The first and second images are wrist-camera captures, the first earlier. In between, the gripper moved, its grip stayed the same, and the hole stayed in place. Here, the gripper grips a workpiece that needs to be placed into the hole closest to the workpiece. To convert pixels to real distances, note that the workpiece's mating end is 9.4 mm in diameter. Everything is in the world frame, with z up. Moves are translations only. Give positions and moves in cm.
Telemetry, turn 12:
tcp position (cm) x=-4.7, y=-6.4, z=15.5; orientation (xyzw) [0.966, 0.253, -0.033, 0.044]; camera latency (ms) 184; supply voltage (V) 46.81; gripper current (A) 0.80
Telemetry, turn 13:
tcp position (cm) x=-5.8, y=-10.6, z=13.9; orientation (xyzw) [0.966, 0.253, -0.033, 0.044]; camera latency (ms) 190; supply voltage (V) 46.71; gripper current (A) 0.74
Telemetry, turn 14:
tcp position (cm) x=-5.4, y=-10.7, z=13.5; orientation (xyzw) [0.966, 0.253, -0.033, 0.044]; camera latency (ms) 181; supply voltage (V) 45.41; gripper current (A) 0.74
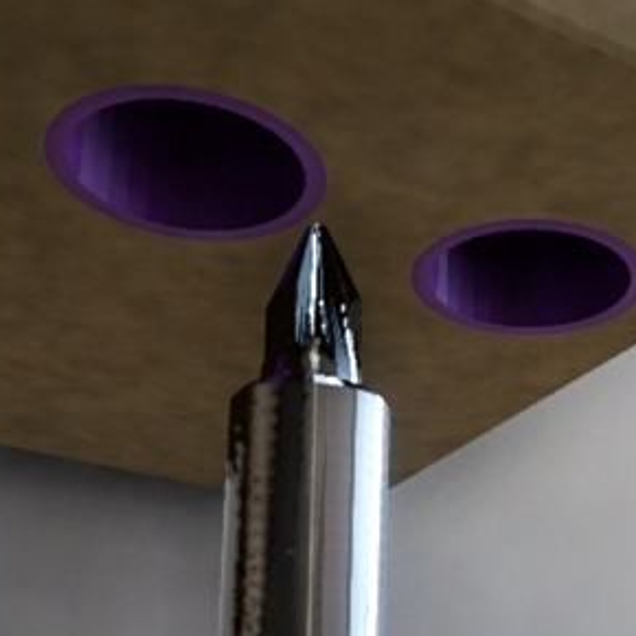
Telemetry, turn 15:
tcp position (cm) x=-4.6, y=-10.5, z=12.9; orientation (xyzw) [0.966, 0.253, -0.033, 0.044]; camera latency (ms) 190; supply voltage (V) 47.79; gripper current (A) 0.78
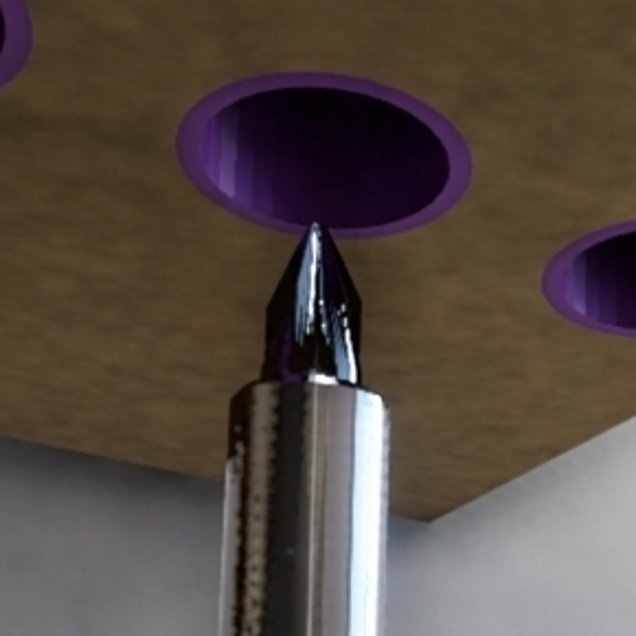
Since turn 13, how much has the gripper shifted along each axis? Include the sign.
x=1.2, y=0.1, z=-1.0
